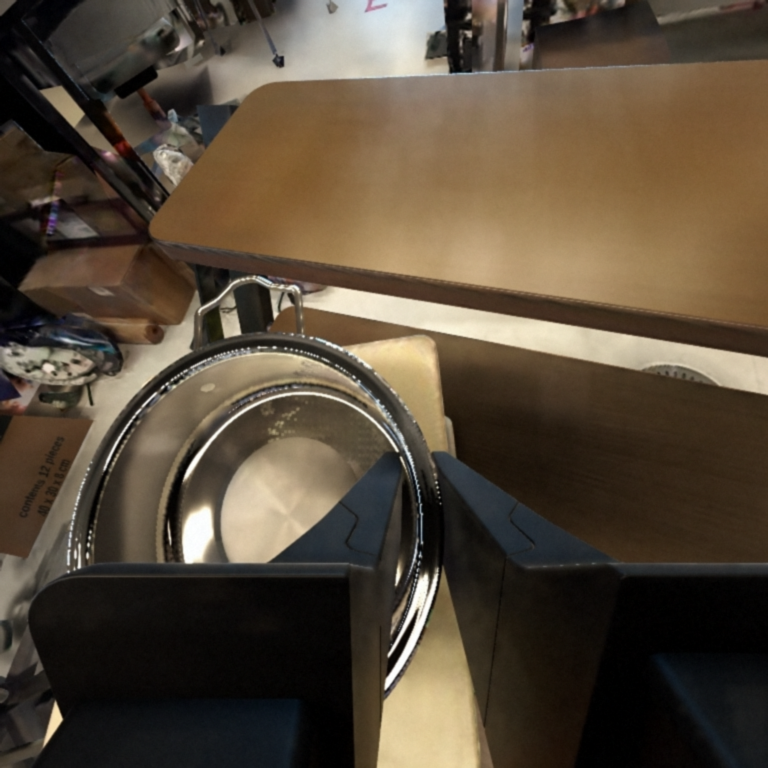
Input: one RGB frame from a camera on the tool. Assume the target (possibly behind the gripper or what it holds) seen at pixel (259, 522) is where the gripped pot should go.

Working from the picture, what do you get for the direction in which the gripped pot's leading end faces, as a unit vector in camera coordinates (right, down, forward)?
[0.21, 0.26, 0.94]

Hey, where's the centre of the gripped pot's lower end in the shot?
(291, 514)

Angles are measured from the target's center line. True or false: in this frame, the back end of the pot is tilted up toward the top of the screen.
False

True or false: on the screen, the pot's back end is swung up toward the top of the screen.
False

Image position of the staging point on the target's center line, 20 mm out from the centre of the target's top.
(230, 516)

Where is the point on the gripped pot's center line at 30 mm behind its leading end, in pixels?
(237, 520)

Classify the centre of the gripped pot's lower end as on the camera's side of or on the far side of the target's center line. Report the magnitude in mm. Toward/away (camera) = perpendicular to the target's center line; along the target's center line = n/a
camera's side, 24.0 mm

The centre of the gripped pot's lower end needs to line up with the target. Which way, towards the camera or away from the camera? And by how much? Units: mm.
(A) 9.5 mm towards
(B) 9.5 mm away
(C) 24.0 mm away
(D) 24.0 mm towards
C

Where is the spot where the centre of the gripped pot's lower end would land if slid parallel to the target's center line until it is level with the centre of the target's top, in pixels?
(319, 522)

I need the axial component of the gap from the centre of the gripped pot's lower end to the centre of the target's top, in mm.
24.3 mm

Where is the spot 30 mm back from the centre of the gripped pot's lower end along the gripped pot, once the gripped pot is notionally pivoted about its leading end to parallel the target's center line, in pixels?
(239, 499)

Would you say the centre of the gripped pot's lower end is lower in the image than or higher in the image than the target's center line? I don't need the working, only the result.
higher

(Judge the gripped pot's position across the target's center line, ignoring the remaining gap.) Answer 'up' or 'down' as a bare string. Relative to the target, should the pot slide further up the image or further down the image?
down

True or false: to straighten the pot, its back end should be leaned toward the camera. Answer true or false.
false

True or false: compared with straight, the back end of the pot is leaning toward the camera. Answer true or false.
true
